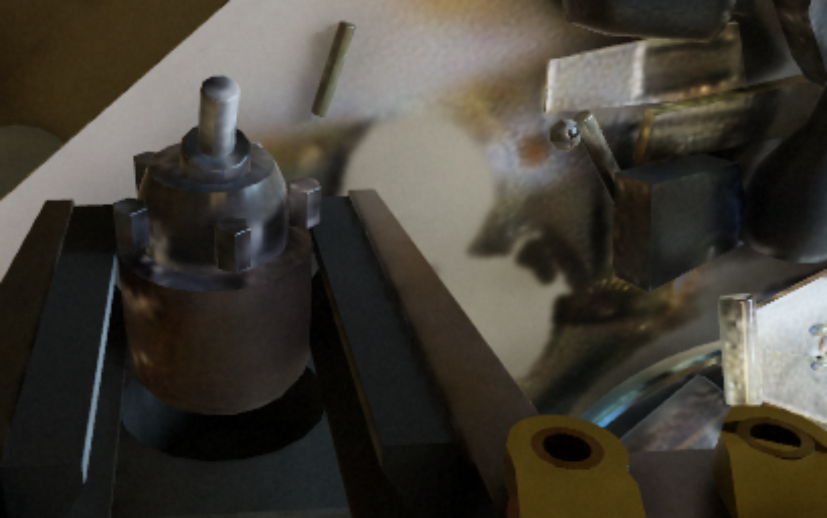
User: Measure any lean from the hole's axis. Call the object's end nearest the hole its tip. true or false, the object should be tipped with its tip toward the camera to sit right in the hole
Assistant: true

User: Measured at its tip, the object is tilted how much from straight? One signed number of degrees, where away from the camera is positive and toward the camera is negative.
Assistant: +6°
